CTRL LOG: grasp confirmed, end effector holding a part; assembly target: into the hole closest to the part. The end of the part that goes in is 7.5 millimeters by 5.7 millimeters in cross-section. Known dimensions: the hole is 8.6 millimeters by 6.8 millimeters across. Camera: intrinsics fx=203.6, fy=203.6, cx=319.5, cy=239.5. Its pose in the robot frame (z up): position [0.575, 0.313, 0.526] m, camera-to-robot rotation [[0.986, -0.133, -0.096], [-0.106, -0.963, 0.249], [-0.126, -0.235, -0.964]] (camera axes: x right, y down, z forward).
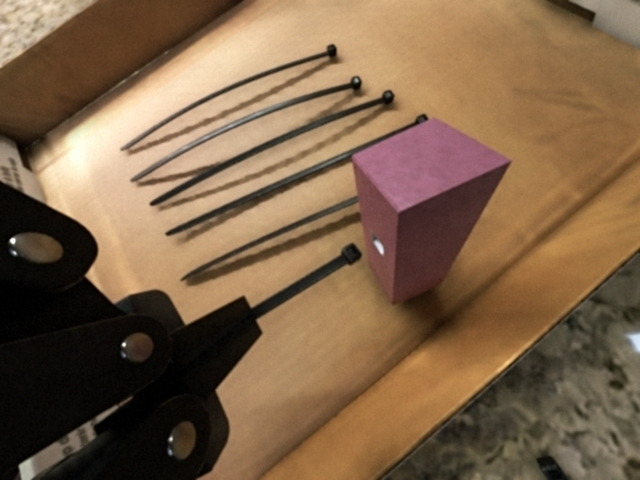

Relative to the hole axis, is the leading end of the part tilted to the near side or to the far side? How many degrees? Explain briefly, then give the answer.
If it were straight, the part would be seen about 83° from end-on
It's seen about 74° from end-on
Its tail end leans 83 - 74 = 9° to the near side, so its leading end points to the far side
So: 9° to the far side
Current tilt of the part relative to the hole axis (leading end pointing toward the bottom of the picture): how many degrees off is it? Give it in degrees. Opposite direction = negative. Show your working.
Leading end at [358, 250]
30 mm back along its center line: [295, 286]
If it were straight, that would be at [293, 279]
The difference has a component of 7.2 px toward the bottom of the picture
At about 2.45 px/mm, that's 7.2 / 2.45 = 2.9 mm
Its tail end leans asin(2.9 / 30) = 6° that way, so its leading end points toward the top of the picture
So: -6
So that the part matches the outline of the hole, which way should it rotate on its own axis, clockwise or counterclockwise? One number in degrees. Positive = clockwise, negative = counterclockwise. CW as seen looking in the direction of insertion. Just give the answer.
-13
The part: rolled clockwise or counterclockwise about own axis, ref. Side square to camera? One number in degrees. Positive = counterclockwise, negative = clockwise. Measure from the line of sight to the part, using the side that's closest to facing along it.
+16
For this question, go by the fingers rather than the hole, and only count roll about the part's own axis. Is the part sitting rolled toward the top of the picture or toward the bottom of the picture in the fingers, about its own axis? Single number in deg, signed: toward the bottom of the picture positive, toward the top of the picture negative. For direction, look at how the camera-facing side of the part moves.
-20
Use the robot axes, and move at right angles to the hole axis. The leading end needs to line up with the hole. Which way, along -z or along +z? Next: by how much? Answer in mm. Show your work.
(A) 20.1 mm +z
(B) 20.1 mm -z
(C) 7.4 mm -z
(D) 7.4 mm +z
Move toward the bottom of the picture ≈ 0.8 mm, along [0.29, -0.95, -0.14]
Move to the far side ≈ -7.6 mm, along [-0.04, 0.14, -0.99]
z: 0.8 × -0.14 + -7.6 × -0.99 = 7.4 mm
So: D
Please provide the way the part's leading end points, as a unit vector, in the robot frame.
[0.91, 0.40, -0.13]
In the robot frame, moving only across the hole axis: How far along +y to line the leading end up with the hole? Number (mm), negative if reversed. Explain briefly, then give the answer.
Move toward the bottom of the picture ≈ 0.8 mm, along [0.29, -0.95, -0.14]
Move to the far side ≈ -7.6 mm, along [-0.04, 0.14, -0.99]
y: 0.8 × -0.95 + -7.6 × 0.14 = -1.8 mm
So: -1.8
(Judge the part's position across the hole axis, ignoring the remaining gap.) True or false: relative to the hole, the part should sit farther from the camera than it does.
False
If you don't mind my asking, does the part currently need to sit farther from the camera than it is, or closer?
closer
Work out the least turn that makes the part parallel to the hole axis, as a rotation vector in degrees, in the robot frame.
[2, -7, -7]
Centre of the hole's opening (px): [377, 243]
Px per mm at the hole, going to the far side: 0.6
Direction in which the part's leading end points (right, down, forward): [0.87, -0.48, 0.14]
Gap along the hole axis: 6.8 mm
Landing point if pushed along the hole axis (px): [372, 243]
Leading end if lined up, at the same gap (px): [361, 250]
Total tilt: 10°
